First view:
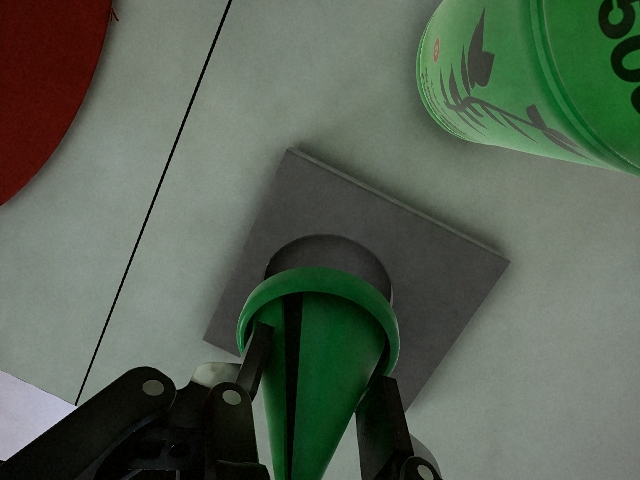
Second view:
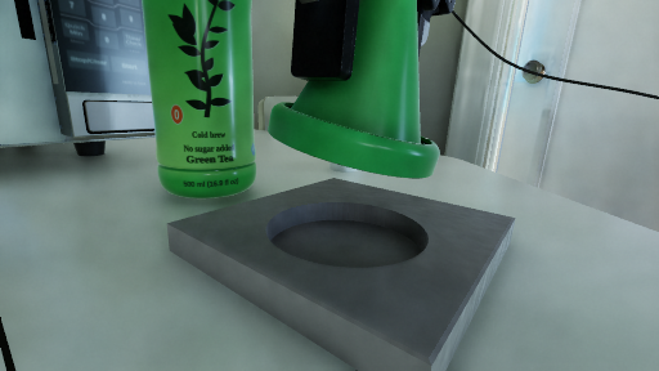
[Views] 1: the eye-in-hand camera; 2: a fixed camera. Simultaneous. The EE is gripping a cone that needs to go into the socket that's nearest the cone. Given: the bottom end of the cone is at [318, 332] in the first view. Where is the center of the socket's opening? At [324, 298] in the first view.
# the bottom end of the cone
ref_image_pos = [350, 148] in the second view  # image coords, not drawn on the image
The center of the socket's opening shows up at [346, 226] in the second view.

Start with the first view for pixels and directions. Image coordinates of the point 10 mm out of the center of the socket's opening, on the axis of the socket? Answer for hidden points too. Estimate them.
[323, 306]
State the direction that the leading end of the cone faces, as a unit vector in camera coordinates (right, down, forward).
[0.10, -0.49, 0.87]
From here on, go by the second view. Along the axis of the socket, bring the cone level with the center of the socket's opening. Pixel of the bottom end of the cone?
[345, 226]
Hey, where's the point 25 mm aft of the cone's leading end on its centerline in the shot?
[366, 88]
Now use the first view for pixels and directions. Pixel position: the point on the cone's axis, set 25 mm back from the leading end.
[312, 376]
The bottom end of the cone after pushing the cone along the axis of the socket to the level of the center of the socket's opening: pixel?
[325, 297]
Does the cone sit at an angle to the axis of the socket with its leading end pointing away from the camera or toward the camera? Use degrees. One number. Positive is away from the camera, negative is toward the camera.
-12
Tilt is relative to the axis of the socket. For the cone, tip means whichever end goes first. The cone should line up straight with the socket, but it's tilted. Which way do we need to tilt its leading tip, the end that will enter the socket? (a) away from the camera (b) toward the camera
a
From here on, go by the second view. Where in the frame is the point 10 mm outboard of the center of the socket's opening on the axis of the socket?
[347, 205]
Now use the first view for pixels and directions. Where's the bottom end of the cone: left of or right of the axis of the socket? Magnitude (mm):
0 mm
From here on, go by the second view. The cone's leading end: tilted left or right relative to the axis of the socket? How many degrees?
12° left
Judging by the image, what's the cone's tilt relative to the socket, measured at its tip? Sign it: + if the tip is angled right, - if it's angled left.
-12°
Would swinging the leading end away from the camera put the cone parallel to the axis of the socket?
no
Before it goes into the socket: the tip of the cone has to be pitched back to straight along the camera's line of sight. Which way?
Toward the lens
